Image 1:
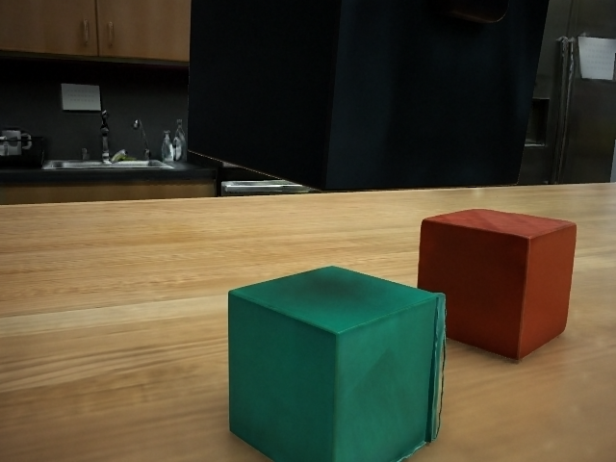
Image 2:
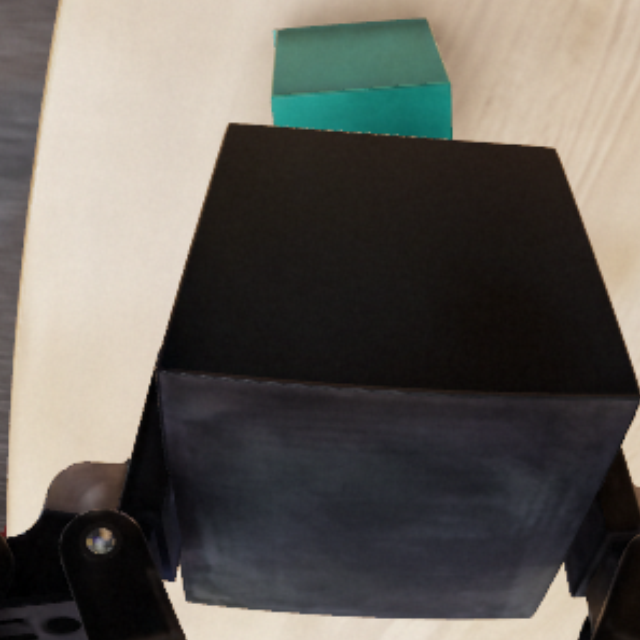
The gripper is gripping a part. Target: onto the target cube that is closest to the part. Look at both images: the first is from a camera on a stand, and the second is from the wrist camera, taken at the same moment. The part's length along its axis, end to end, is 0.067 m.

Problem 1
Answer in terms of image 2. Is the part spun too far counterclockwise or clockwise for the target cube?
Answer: Clockwise
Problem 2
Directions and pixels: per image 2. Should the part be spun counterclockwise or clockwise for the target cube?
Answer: Counterclockwise
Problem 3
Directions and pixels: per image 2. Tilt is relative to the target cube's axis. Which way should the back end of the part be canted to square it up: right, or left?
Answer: It should be canted right.
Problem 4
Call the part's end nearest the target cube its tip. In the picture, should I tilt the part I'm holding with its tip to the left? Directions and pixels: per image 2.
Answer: Yes
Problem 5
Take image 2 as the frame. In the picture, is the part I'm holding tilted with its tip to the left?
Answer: No
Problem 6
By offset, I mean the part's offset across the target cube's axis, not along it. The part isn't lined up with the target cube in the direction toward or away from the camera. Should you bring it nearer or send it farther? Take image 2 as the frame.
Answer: Nearer
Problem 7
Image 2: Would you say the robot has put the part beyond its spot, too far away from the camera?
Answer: Yes
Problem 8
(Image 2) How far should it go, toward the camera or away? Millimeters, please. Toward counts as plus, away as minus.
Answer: +2.4 mm
